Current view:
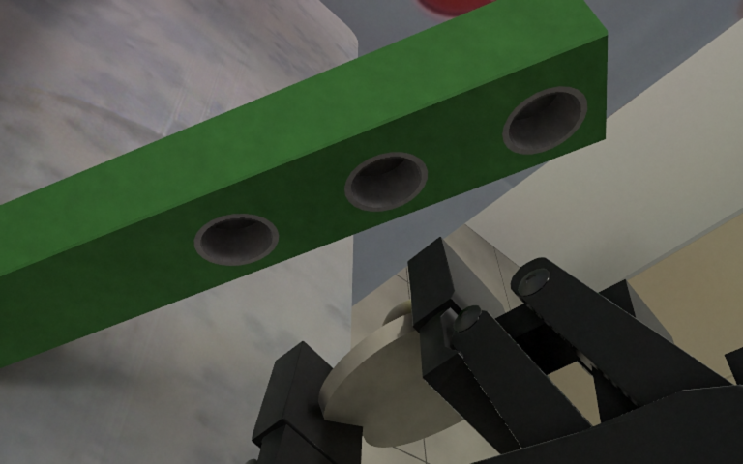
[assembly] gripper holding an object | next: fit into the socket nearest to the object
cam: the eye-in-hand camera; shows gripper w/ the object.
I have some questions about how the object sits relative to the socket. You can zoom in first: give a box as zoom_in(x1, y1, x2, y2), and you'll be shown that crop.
zoom_in(280, 80, 600, 400)
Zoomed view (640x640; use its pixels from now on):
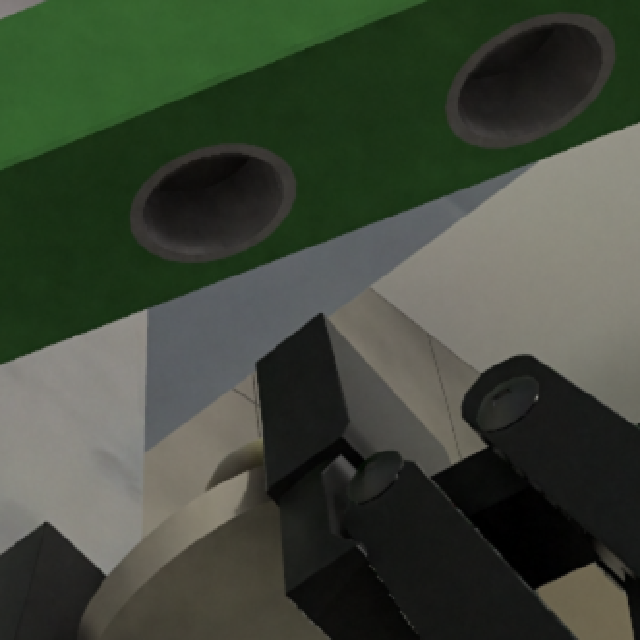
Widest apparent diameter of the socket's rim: 146 px
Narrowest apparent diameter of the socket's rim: 95 px
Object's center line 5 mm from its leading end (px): [274, 500]
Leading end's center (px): [253, 458]
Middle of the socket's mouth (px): [213, 206]
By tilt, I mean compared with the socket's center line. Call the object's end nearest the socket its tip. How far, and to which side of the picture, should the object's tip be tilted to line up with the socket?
8° to the right
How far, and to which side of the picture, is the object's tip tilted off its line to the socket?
8° to the left
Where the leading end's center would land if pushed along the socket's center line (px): [193, 260]
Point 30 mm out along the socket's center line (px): [294, 451]
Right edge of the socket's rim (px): [283, 184]
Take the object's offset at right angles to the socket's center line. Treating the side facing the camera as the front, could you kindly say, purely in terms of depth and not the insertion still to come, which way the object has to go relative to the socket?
Toward the front
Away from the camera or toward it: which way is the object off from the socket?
away
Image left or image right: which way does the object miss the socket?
Image left
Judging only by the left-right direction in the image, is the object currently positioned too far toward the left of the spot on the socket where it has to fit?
Yes
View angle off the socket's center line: 50°
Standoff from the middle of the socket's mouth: 25.3 mm
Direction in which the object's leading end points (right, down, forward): [-0.36, -0.72, 0.59]
